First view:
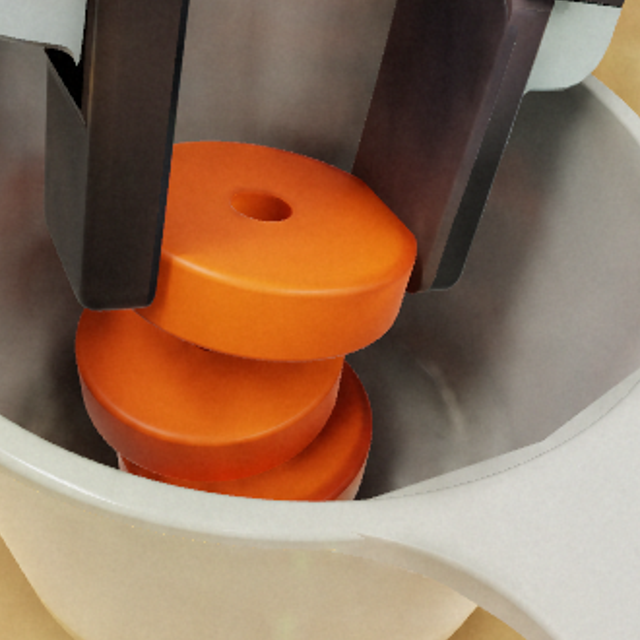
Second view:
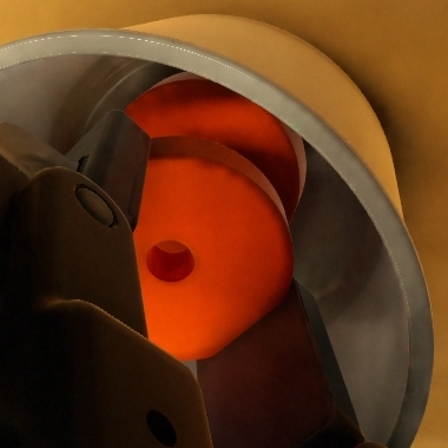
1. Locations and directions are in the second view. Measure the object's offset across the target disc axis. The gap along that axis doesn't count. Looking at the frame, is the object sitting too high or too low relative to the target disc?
Too low
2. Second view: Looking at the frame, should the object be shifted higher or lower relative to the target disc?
Higher
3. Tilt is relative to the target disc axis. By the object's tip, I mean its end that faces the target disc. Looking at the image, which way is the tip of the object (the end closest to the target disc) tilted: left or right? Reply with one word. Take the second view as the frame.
left
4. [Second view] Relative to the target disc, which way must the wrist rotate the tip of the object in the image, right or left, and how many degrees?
Right, 16 degrees
